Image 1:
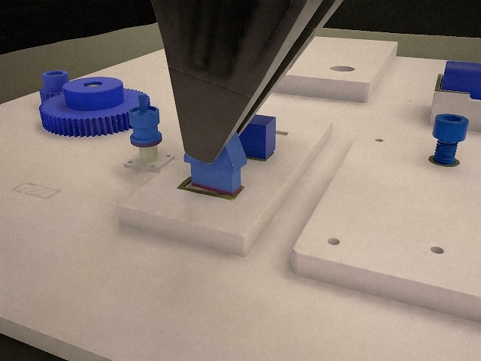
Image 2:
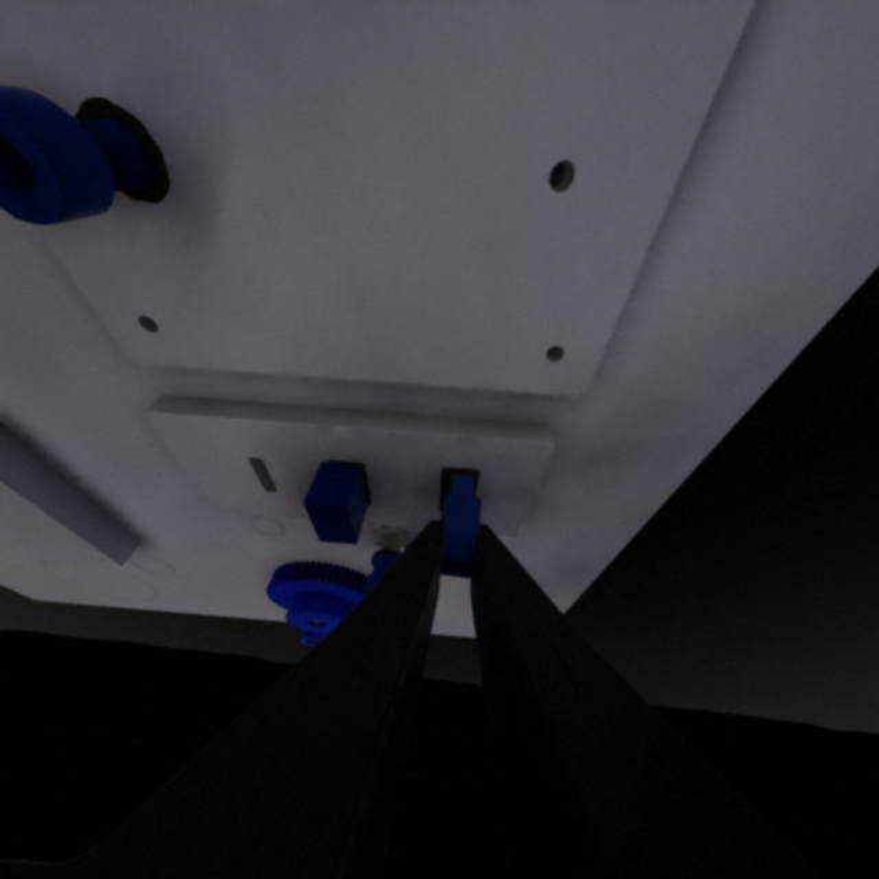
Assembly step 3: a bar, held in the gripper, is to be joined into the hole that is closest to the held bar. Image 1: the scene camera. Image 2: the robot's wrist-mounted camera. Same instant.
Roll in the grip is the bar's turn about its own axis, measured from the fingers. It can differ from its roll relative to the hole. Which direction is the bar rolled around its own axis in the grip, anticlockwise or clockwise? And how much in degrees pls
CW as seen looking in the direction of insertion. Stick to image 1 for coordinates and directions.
clockwise, 6.4°
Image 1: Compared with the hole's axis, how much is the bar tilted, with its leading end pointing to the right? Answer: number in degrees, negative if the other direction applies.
0.5
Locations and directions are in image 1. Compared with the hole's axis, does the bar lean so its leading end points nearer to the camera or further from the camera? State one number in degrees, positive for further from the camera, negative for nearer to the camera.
-0.8
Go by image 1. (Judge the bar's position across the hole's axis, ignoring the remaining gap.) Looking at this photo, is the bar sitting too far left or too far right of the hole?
It's sitting too far right.
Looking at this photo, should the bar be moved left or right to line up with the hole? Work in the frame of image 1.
It should be moved left.
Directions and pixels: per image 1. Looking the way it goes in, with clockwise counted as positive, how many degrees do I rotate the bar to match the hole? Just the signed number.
-5.5
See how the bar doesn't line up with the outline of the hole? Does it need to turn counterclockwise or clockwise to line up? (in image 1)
counterclockwise
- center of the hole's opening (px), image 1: (210, 187)
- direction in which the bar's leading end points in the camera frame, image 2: [0.07, -0.69, 0.72]
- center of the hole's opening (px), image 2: (457, 492)
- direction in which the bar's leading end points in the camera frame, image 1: [0.02, 0.90, 0.44]
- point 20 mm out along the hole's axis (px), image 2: (456, 549)
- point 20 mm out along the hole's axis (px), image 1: (208, 137)
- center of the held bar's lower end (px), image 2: (458, 489)
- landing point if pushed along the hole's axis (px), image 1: (216, 188)
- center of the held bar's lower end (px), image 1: (216, 187)
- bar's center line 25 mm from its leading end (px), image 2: (455, 564)
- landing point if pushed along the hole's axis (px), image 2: (458, 487)
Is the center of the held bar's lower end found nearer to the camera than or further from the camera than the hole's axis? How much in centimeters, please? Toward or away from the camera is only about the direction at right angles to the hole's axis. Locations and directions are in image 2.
nearer, 0.3 cm
